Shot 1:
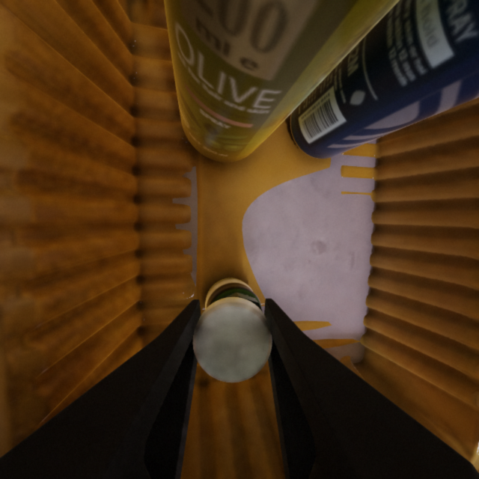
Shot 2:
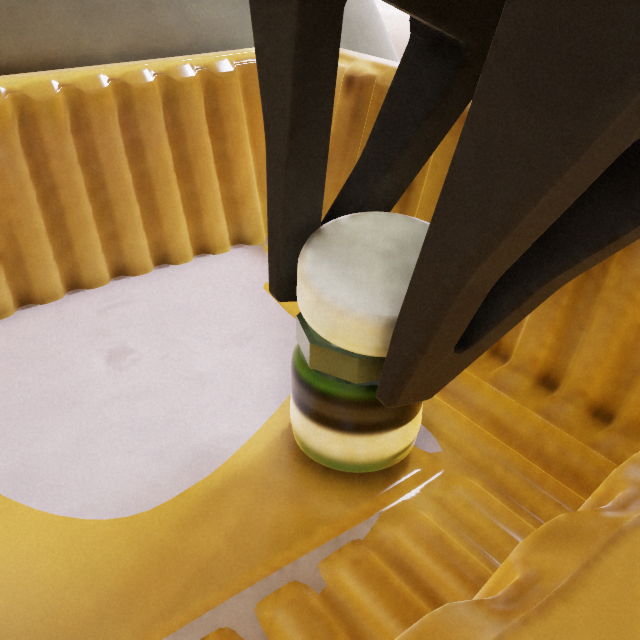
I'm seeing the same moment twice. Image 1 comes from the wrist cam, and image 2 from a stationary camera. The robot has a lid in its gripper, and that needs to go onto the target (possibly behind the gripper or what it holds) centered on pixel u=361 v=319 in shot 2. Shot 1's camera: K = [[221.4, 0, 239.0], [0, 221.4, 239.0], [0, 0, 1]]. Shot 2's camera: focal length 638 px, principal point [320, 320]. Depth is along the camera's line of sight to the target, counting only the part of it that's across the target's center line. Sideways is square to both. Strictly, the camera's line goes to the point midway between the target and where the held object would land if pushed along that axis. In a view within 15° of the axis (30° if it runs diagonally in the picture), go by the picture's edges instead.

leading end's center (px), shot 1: [232, 334]
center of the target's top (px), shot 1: [239, 324]
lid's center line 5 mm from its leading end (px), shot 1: [232, 338]
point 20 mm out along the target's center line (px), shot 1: [250, 347]
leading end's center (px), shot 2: [379, 295]
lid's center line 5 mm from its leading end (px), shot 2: [382, 276]
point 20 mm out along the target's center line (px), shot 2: [366, 231]
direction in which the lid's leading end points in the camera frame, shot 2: [-0.04, 0.70, 0.72]
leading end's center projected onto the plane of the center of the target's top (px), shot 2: [377, 329]
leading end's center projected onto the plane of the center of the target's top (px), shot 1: [229, 325]

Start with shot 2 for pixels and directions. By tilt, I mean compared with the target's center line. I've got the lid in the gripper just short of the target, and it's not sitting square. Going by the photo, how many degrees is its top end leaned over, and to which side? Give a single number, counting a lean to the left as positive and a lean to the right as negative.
-3°

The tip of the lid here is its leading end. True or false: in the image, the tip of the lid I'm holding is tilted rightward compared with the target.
False

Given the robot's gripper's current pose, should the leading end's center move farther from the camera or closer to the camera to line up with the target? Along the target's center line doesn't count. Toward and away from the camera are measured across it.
farther

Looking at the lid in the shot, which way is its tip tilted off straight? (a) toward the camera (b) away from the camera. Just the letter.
b

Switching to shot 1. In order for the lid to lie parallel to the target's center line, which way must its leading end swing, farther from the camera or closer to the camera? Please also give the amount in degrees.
closer, 10°
